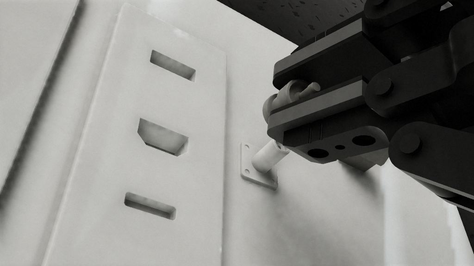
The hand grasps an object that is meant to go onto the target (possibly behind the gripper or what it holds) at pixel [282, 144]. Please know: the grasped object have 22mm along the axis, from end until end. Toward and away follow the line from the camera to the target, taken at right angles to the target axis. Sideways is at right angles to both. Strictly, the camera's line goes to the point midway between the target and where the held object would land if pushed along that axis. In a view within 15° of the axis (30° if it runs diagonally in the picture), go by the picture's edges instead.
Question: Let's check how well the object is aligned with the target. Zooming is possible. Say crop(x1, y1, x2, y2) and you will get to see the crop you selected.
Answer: crop(170, 40, 340, 210)
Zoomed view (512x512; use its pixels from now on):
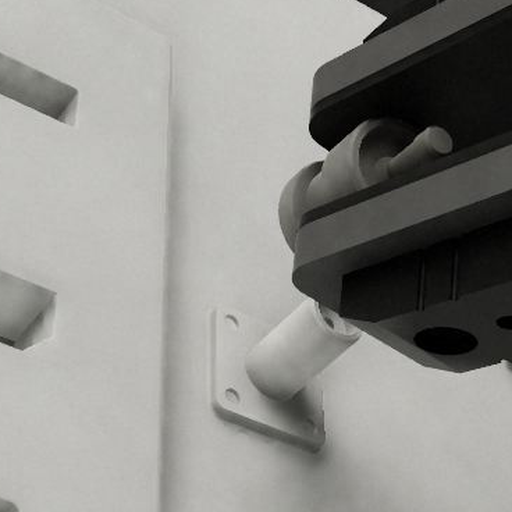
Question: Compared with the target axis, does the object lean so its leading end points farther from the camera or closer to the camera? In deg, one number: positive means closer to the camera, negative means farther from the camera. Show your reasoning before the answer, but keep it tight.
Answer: If it were straight, the object would be seen about 56° from end-on
It's seen about 41° from end-on
Its tail end leans 56 - 41 = 15° closer to the camera, so its leading end points farther from the camera
Answer: -15
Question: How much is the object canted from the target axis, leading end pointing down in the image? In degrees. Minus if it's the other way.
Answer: -4
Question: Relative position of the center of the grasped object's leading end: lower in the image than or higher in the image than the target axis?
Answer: Higher
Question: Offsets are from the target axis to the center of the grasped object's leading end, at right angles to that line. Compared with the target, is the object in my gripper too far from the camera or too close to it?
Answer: It's too close to the camera.
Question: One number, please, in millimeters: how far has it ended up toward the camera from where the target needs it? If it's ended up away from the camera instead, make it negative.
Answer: +7.2 mm
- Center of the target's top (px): [338, 314]
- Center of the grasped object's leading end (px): [331, 226]
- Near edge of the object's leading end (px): [293, 258]
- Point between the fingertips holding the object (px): [402, 194]
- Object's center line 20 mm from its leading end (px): [428, 149]
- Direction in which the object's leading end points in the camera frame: [-0.44, 0.38, 0.81]
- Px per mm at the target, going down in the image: 7.9
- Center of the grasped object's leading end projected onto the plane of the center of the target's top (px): [267, 287]
